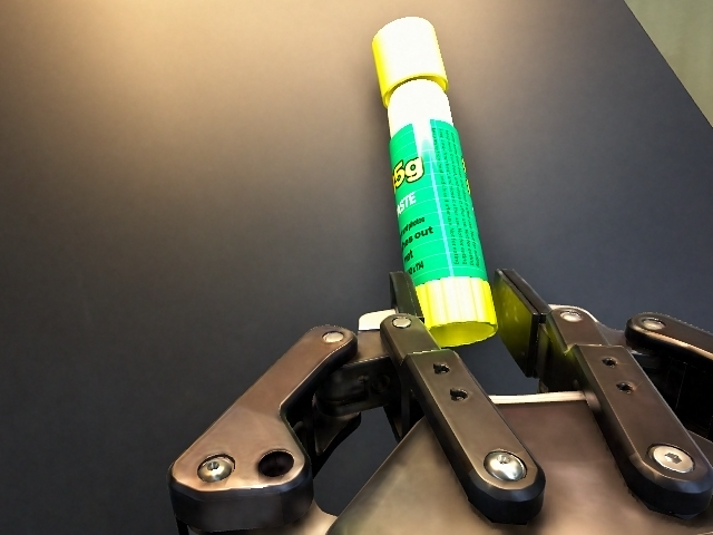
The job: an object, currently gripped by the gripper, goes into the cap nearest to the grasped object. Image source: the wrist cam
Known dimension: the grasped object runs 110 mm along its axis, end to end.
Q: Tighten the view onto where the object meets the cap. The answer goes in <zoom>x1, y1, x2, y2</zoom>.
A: <zoom>220, 20, 570, 370</zoom>
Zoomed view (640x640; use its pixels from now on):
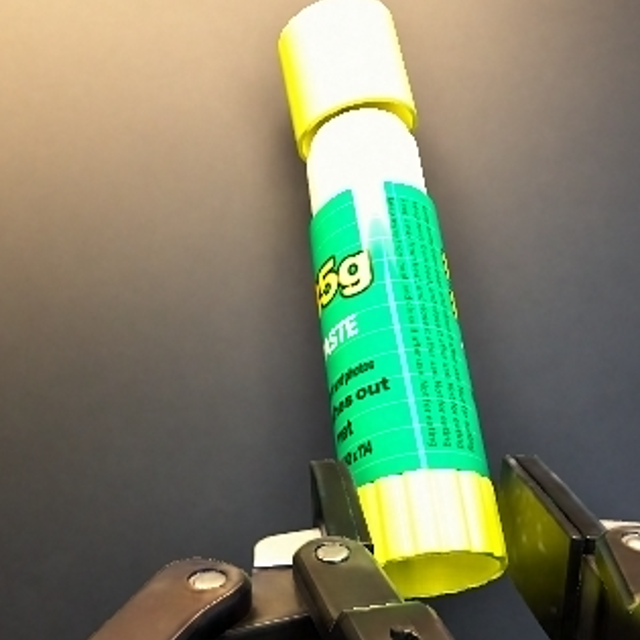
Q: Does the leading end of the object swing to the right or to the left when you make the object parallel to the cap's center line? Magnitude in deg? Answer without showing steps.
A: left, 3°
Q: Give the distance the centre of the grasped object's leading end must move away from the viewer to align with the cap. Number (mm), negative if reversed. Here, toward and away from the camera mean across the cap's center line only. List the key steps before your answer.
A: Leading end at (359, 146), cap at (357, 136)
Gap along the axis ≈ 3.7 mm
Pushed straight in, it lands at (356, 133)
Its miss has a component of 3.4 px toward the viewer
Scale that way ≈ 2.22 px/mm
Offset = 3.4 / 2.22 = 1.5 mm
So: 1.5
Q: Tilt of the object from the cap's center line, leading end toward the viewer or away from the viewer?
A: away
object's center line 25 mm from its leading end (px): (372, 227)
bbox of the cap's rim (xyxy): [303, 101, 412, 168]
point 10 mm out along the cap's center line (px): (365, 172)
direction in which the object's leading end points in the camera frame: [-0.07, -0.90, 0.43]
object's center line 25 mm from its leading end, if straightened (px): (380, 237)
